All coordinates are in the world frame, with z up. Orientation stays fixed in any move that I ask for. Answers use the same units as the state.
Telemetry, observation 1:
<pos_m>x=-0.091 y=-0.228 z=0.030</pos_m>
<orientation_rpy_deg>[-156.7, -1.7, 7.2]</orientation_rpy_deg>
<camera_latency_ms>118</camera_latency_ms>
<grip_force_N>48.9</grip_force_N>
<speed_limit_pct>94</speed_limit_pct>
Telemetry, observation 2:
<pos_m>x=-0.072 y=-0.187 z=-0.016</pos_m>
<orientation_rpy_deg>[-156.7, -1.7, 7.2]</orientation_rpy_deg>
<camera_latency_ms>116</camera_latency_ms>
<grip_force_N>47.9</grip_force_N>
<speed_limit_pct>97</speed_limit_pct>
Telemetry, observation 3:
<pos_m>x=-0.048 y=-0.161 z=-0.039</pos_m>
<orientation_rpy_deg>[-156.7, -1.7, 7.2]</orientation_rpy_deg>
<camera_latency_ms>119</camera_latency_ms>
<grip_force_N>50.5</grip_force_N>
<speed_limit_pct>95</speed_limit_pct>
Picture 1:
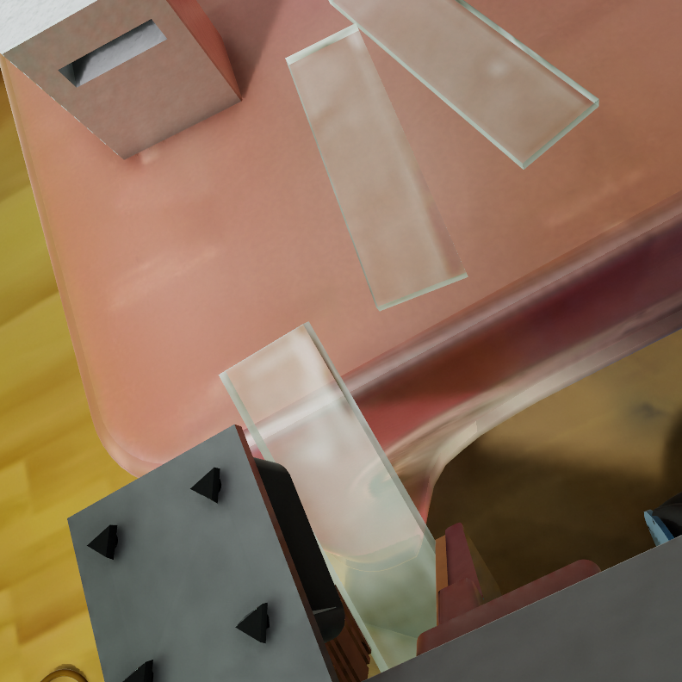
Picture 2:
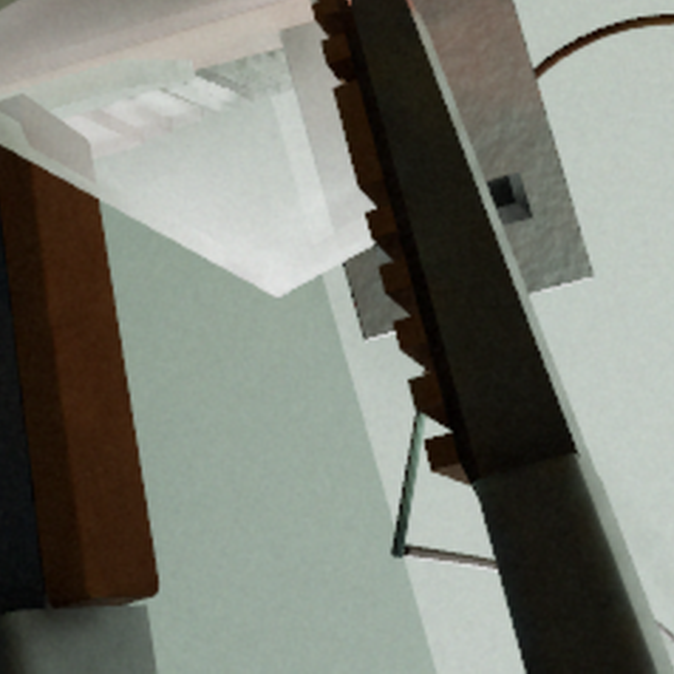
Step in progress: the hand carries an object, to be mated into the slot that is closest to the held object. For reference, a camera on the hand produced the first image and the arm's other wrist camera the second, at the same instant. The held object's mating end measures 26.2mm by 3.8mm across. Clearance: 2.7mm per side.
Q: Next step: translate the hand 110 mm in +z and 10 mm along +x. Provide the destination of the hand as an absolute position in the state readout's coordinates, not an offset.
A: x=-0.038 y=-0.161 z=0.071

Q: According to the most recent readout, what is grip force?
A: 50.5 N
